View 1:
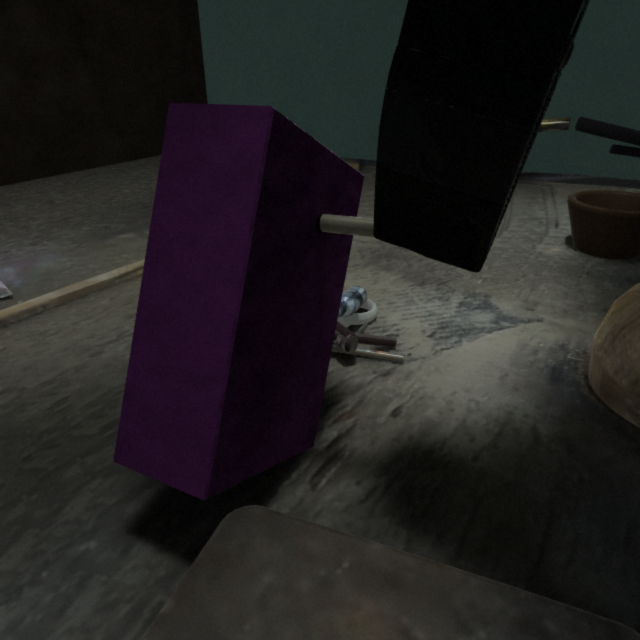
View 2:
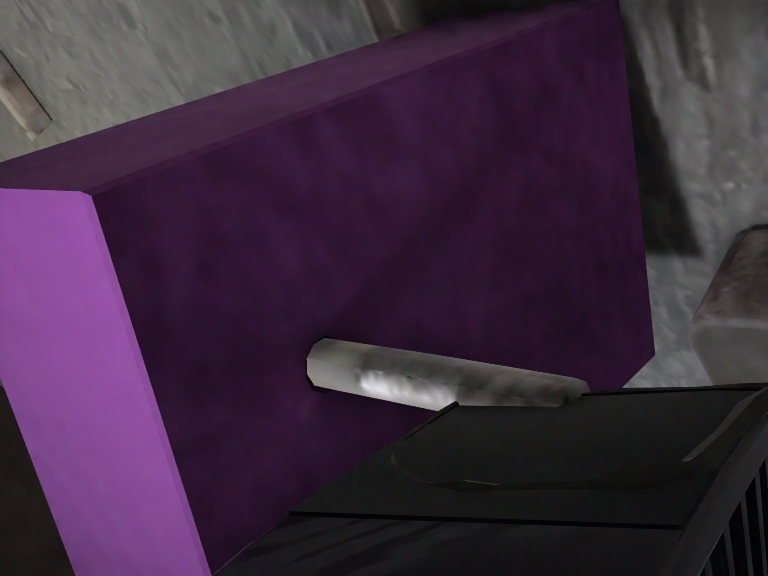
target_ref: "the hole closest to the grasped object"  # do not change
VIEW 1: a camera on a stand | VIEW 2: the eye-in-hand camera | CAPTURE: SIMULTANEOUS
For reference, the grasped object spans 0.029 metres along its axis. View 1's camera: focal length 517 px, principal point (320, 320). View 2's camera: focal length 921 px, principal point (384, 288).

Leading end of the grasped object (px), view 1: (323, 222)
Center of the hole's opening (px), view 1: (320, 224)
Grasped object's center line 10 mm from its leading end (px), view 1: (358, 225)
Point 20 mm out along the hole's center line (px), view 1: (391, 233)
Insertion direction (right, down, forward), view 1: [-0.89, -0.20, 0.41]
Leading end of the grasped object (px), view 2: (325, 362)
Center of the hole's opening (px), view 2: (326, 364)
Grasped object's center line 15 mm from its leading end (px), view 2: (438, 385)
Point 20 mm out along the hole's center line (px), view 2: (493, 398)
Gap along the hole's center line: 0.000 m
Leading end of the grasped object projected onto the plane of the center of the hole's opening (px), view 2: (322, 362)
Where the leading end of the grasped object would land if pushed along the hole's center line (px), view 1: (322, 222)

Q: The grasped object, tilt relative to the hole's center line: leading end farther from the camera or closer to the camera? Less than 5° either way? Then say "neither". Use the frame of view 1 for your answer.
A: neither

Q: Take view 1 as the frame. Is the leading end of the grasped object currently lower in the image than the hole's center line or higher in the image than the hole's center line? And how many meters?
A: 0.000 m

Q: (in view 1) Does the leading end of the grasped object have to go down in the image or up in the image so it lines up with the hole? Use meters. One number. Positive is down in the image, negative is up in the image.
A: 0.000

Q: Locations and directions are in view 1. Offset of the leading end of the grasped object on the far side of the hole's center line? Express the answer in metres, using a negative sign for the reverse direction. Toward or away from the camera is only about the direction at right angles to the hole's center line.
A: 0.001

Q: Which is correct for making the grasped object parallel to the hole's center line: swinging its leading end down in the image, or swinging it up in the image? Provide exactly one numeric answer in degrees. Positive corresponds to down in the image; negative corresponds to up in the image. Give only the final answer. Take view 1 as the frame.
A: -3

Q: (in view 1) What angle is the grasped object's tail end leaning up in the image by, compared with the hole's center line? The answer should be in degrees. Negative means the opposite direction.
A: 3
